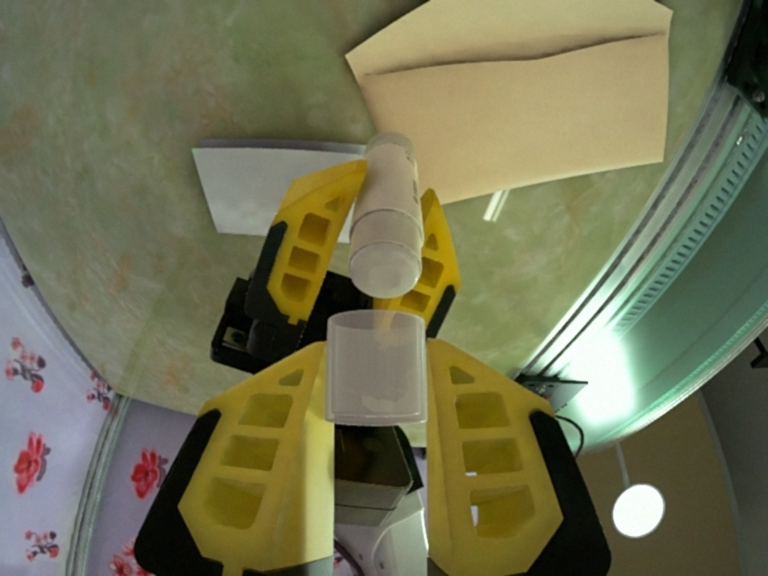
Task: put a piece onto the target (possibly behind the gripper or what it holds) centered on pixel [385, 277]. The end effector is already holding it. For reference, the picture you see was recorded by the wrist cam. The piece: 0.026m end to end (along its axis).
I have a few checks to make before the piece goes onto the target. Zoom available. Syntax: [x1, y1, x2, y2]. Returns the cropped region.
[250, 180, 530, 460]
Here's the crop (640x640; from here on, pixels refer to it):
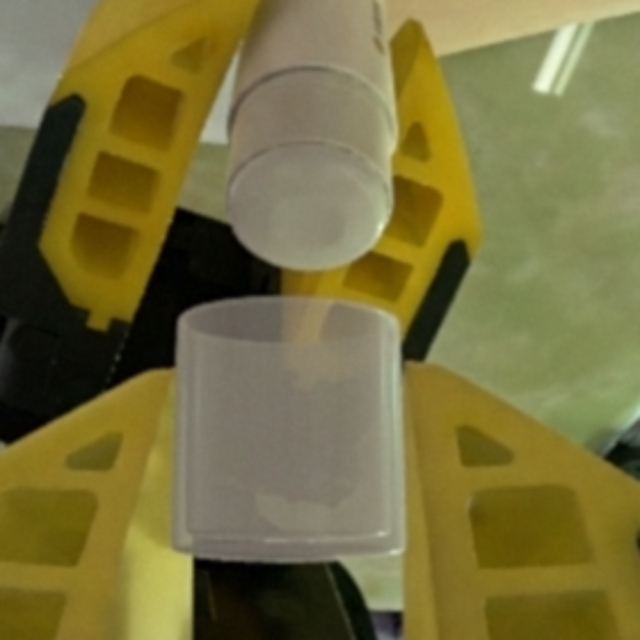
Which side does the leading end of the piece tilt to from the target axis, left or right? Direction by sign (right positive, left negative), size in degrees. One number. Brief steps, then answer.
Leading end at x=288, y=322
20 mm back along its center line: x=288, y=497
If it were straight, that would be at x=283, y=477
The difference has a component of 5.2 px right
At about 9.46 px/mm, that's 5.2 / 9.46 = 0.5 mm
Its tail end leans asin(0.5 / 20) = 1° that way, so its leading end points left
So: -1
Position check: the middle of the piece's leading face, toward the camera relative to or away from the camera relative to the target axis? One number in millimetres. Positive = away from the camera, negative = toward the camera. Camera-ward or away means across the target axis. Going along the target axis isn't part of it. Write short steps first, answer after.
Leading end at x=288, y=322, target at x=308, y=223
Gap along the axis ≈ 16.2 mm
Pushed straight on, it lands at x=292, y=224
Its miss has a component of 1.1 px away from the camera
Scale that way ≈ 5.52 px/mm
Offset = 1.1 / 5.52 = 0.2 mm
So: 0.2
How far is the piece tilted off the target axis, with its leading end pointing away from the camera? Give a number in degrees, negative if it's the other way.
-26
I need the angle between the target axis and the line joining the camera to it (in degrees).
44°
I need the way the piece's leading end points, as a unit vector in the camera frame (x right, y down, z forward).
[0.00, -0.95, 0.31]
